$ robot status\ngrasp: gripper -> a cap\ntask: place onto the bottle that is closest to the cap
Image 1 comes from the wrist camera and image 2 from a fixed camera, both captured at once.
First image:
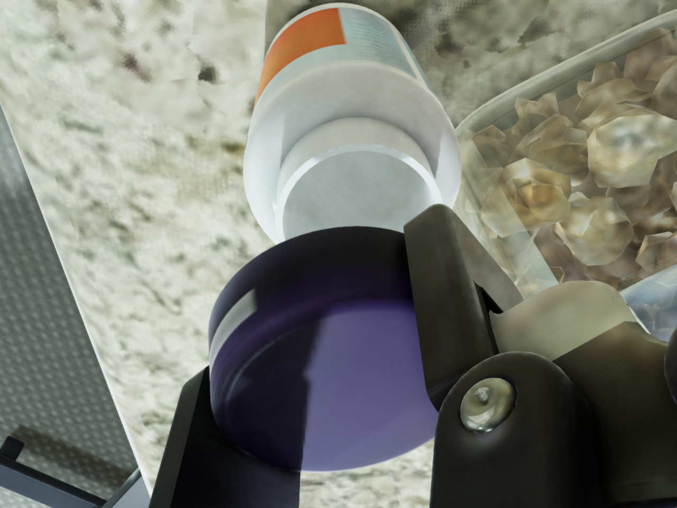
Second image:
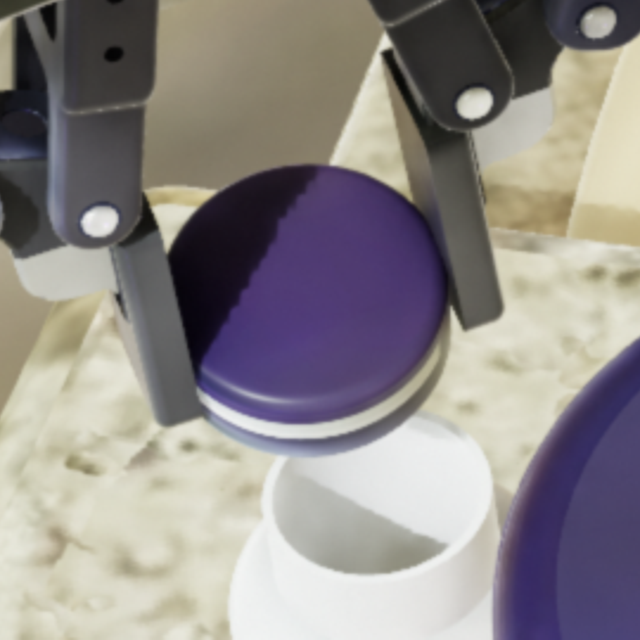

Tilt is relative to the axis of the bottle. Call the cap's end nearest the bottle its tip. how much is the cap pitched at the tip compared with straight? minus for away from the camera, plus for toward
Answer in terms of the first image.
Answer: +12°
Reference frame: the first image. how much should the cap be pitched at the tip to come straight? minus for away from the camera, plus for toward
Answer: -12°
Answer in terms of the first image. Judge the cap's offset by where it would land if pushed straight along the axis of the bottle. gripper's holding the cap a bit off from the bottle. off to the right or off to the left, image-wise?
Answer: to the left
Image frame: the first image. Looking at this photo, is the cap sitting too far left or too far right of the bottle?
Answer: It's sitting too far left.
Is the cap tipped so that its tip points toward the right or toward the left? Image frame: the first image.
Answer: Its tip points toward the left.
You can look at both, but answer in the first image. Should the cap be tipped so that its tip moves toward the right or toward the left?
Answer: Its tip should move toward the right.
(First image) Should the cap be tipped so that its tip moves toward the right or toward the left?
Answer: Its tip should move toward the right.
